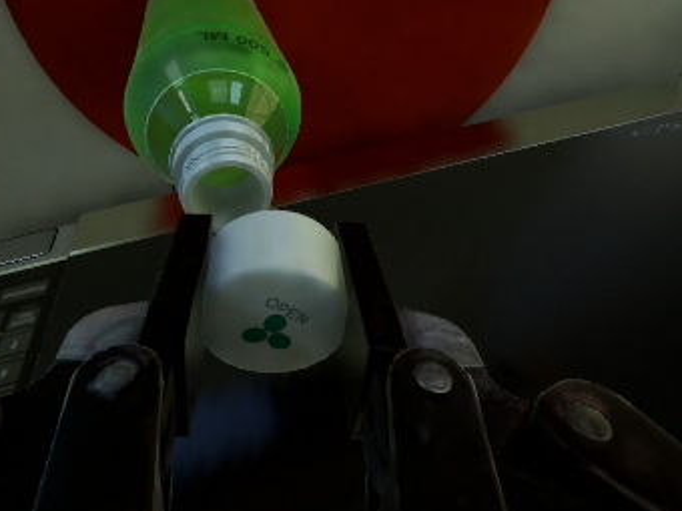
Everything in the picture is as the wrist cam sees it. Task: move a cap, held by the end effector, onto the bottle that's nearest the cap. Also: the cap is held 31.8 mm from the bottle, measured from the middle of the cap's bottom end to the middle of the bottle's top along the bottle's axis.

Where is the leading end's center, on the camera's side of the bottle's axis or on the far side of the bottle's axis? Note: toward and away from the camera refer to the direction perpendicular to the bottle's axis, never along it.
Camera's side
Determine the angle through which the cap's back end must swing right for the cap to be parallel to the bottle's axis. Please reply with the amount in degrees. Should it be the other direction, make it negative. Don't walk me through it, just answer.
10
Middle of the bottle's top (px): (228, 199)
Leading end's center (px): (273, 262)
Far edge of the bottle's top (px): (235, 233)
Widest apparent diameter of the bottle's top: 91 px
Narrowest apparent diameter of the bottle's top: 72 px
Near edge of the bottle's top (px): (220, 160)
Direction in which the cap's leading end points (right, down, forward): [-0.03, -0.50, 0.87]
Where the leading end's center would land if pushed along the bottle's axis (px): (255, 183)
